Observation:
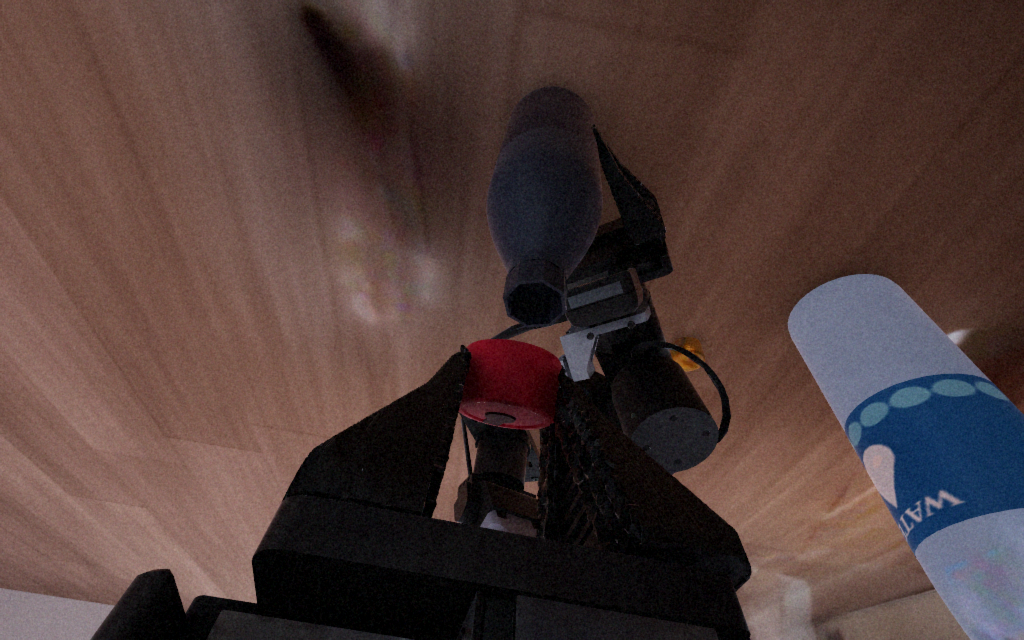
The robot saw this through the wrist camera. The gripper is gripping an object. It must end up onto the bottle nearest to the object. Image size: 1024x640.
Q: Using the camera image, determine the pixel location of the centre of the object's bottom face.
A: [512, 359]
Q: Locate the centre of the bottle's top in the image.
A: [534, 304]
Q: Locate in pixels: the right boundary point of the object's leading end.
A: [561, 367]
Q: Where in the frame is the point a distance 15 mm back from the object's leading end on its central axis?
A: [505, 403]
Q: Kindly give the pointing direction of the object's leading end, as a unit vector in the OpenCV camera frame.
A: [0.16, -0.88, 0.45]
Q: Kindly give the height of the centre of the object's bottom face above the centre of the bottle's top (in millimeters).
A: 40.6 mm
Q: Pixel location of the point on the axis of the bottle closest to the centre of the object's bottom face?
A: [527, 381]
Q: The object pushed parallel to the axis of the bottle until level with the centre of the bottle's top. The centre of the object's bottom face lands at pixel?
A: [522, 283]
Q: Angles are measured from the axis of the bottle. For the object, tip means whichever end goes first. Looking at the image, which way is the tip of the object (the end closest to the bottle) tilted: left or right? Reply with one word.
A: right
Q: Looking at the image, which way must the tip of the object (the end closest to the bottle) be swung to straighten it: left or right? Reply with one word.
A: left
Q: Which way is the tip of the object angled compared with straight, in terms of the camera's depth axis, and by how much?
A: Toward the camera, 21°
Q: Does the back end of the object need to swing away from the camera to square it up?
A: No
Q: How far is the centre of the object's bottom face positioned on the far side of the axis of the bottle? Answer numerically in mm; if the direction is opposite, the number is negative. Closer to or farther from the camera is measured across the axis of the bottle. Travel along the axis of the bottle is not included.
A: -10.2
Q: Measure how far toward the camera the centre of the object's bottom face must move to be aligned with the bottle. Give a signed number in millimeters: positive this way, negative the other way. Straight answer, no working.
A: -10.2
